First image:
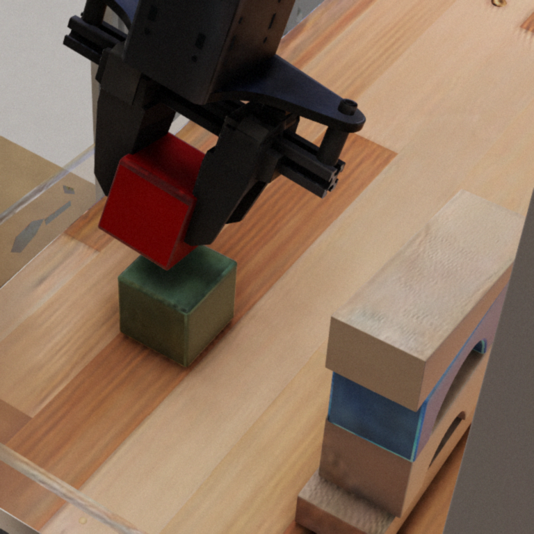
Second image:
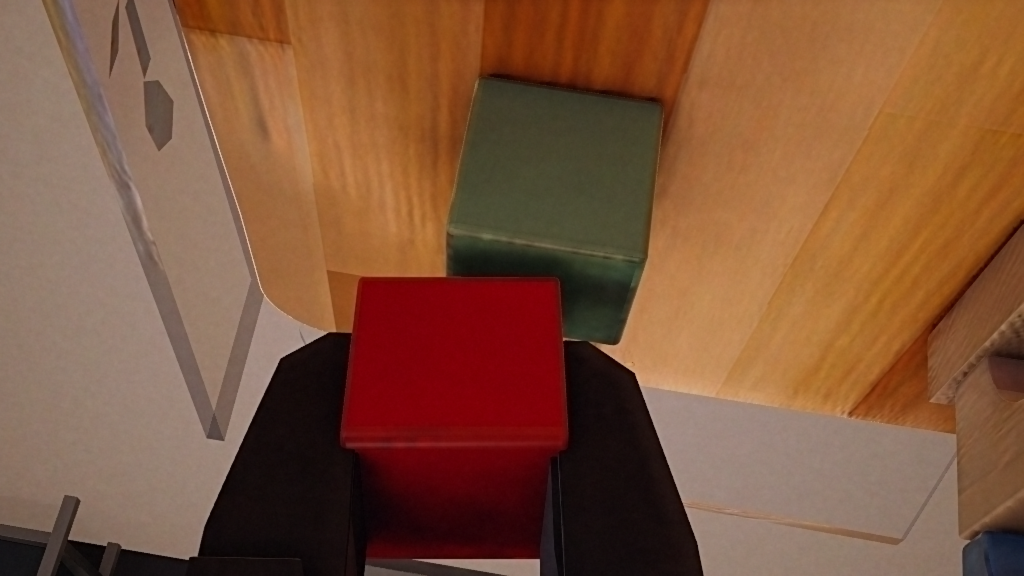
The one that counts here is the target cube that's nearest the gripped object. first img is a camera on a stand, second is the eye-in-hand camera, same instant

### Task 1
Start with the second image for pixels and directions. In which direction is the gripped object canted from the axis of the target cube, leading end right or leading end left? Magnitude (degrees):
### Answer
8° left
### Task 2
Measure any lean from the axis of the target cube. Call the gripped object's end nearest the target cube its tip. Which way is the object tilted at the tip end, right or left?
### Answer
Left
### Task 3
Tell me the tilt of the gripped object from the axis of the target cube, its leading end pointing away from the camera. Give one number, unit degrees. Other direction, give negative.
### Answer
16
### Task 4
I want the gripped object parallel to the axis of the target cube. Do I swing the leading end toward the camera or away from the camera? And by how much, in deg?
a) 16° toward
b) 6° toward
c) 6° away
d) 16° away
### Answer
a
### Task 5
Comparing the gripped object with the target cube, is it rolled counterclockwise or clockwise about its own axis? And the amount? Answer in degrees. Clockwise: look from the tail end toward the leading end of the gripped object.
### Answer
3° counterclockwise
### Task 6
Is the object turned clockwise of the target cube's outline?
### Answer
No.
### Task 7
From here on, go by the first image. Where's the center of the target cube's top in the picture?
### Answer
[177, 268]
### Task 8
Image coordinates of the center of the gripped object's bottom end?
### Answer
[153, 233]
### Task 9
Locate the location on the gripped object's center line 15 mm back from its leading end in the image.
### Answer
[166, 198]
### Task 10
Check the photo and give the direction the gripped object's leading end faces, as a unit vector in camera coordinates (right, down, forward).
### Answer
[-0.33, 0.76, 0.56]
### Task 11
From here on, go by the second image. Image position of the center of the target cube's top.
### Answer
[538, 293]
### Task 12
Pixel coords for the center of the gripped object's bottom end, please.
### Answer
[460, 341]
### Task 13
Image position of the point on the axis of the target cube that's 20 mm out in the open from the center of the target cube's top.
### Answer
[518, 413]
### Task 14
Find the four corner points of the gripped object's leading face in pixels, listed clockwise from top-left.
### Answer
[358, 270], [559, 271], [550, 403], [372, 403]
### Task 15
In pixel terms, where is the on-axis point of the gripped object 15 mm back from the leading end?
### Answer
[458, 421]
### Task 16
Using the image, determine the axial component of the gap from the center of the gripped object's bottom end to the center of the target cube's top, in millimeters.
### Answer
10.3
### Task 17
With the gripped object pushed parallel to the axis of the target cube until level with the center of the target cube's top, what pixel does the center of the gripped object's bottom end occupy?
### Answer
[471, 281]
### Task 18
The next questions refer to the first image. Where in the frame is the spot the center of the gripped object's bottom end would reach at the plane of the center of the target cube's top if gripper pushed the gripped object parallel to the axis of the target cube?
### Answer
[153, 254]
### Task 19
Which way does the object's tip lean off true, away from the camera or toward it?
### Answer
Toward
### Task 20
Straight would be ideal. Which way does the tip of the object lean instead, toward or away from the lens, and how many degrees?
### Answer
Toward the lens, 9°
